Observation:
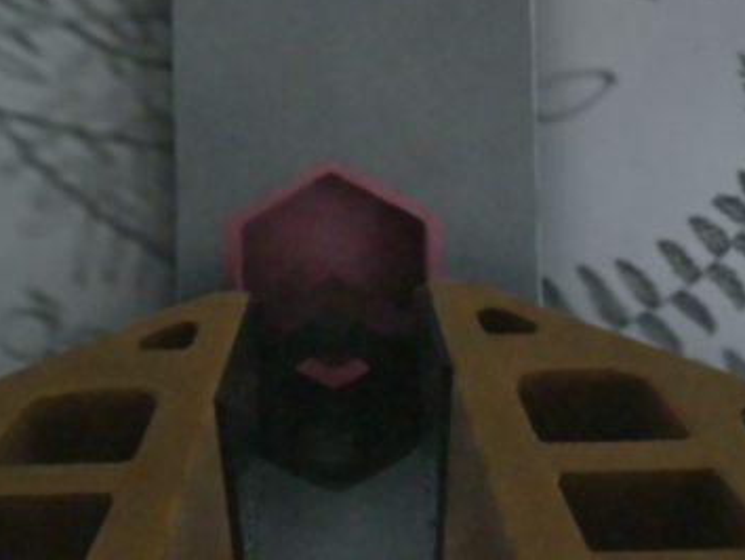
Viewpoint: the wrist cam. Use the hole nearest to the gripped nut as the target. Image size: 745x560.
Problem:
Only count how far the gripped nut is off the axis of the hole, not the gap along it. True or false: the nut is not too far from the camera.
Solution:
False

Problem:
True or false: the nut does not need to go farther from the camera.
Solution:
True

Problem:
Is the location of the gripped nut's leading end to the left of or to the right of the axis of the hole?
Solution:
Right

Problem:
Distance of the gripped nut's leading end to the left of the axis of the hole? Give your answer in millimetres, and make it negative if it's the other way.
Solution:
-0.7

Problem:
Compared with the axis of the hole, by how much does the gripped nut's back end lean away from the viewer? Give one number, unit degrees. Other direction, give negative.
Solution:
+7

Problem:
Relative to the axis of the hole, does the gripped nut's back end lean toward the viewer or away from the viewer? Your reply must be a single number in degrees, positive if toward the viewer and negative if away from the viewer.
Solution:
-7
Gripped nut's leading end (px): [334, 357]
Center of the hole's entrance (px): [332, 280]
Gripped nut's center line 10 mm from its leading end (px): [333, 402]
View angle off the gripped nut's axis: 25°
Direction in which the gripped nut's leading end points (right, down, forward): [-0.01, -0.11, 0.99]
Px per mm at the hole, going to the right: 8.8

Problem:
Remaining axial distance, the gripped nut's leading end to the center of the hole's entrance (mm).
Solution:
Unclear when looking along the axis: probably 0 to 9 mm. A side view would help.
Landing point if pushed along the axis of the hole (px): [334, 354]
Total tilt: 7°
